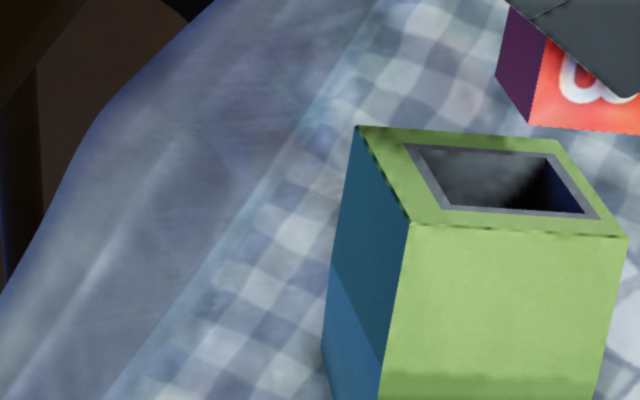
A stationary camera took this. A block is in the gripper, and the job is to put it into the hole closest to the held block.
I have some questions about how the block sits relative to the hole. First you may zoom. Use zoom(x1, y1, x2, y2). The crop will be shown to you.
zoom(320, 20, 640, 340)
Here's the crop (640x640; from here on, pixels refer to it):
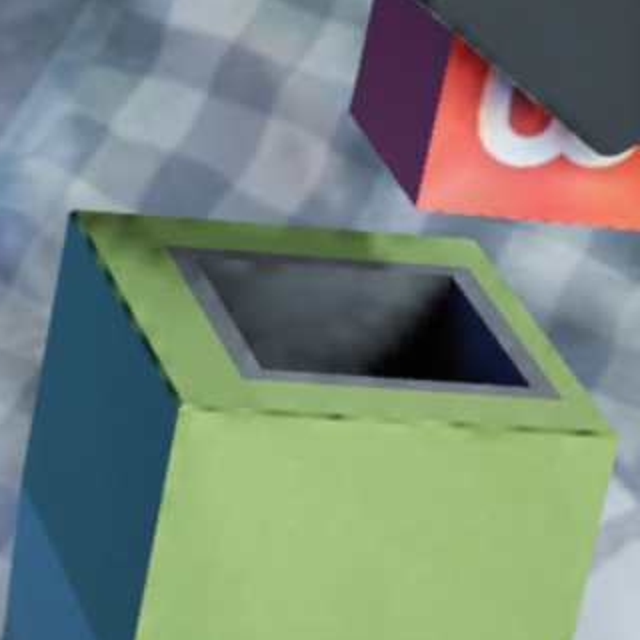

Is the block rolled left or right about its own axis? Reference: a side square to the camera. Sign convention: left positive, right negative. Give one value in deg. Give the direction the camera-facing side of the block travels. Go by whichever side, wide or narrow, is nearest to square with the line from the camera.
-21

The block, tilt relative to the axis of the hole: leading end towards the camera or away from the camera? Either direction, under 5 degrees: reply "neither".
neither

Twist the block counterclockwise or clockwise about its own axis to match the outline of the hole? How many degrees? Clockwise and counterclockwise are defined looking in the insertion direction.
Counterclockwise, 1 degree

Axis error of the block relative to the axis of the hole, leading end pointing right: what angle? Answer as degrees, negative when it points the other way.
-1

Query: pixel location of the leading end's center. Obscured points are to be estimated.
(503, 172)

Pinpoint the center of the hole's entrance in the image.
(359, 321)

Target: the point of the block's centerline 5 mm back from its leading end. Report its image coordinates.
(512, 132)

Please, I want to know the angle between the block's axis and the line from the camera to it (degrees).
71 degrees

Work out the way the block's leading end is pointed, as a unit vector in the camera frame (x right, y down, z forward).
[-0.17, 0.91, 0.38]

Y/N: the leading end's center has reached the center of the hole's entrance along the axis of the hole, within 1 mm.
No

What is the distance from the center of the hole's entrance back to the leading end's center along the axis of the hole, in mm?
21.4 mm

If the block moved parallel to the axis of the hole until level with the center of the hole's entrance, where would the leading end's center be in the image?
(467, 340)

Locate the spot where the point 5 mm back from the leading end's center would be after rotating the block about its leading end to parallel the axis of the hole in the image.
(512, 132)
